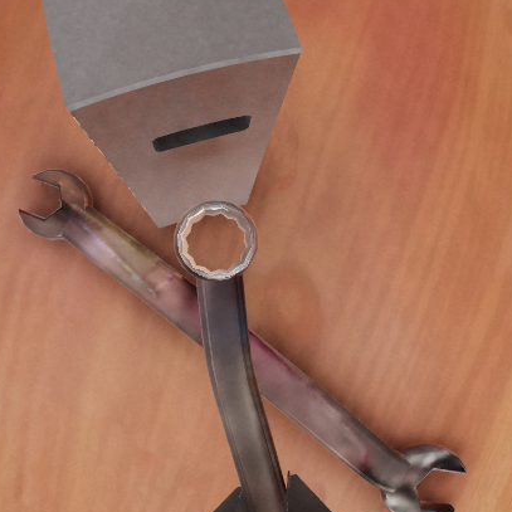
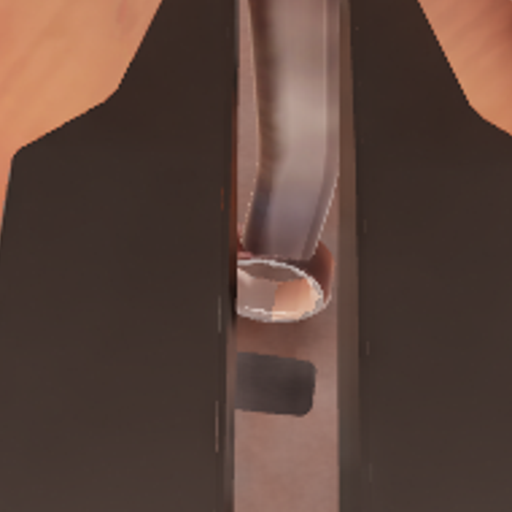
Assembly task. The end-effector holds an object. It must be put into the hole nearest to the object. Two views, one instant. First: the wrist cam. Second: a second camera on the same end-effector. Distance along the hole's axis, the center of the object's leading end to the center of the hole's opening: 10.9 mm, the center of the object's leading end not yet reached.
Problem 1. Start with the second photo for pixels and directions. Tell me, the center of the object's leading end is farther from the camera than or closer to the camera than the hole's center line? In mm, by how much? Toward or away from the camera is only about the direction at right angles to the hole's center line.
Farther, 4 mm
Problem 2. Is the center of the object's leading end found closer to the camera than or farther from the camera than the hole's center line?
Farther
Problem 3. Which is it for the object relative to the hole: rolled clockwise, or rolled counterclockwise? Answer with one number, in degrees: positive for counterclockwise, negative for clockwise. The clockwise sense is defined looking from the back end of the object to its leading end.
0
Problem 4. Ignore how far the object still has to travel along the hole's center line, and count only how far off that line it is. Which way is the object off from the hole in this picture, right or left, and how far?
Right, 3 mm
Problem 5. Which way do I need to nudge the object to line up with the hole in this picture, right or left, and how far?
Left, 3 mm
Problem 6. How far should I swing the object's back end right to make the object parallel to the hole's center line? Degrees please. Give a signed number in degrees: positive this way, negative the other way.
0
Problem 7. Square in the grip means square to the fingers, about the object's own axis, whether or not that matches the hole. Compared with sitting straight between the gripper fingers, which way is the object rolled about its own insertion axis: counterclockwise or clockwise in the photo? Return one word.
clockwise
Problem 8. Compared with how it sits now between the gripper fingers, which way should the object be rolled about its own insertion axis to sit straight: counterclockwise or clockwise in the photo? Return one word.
counterclockwise
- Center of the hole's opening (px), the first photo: (201,133)
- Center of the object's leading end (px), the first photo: (204,202)
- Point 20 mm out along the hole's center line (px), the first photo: (235,245)
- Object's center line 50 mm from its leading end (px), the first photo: (279,473)
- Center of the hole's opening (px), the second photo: (247,381)
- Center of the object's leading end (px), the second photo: (271,305)
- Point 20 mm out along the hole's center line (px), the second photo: (239,299)
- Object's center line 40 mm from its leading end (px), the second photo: (258,84)
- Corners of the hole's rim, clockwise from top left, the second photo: (187,345), (318,360), (310,418), (175,402)
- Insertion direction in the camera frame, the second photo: [0.03, 0.62, 0.78]
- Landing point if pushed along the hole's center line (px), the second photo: (273,349)
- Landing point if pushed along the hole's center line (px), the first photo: (188,146)
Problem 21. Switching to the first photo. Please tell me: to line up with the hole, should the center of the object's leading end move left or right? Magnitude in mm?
Right, 3 mm
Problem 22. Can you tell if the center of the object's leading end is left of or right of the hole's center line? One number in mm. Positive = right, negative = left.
-3
